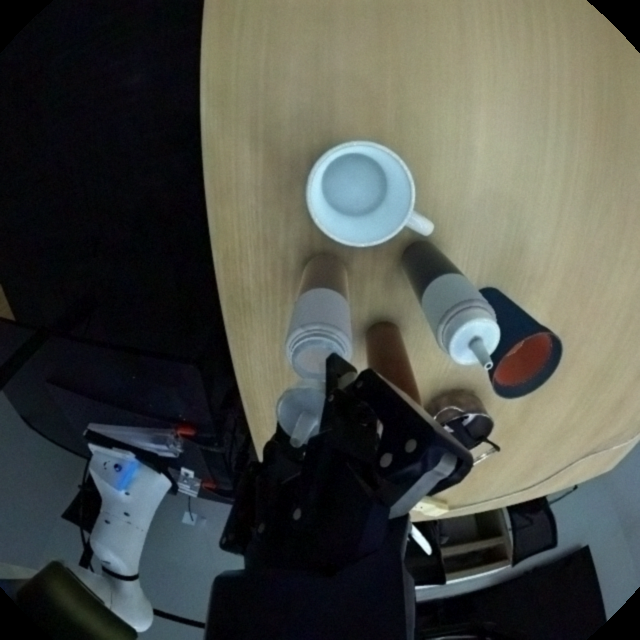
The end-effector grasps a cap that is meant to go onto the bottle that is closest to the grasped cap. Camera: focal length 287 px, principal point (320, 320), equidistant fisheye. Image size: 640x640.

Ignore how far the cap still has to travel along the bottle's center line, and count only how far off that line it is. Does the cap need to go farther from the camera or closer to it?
Closer to the camera, by 3.9 mm.
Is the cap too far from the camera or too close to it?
Too far from the camera, by 3.9 mm.
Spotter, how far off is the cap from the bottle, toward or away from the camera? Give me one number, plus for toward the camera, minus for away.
-3.9 mm
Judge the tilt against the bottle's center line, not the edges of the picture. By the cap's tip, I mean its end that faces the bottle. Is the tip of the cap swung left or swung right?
It's swung right.
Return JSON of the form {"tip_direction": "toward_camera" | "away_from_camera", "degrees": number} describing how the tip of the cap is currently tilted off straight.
{"tip_direction": "away_from_camera", "degrees": 17.3}
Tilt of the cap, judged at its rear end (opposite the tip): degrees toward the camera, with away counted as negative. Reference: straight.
17.3°
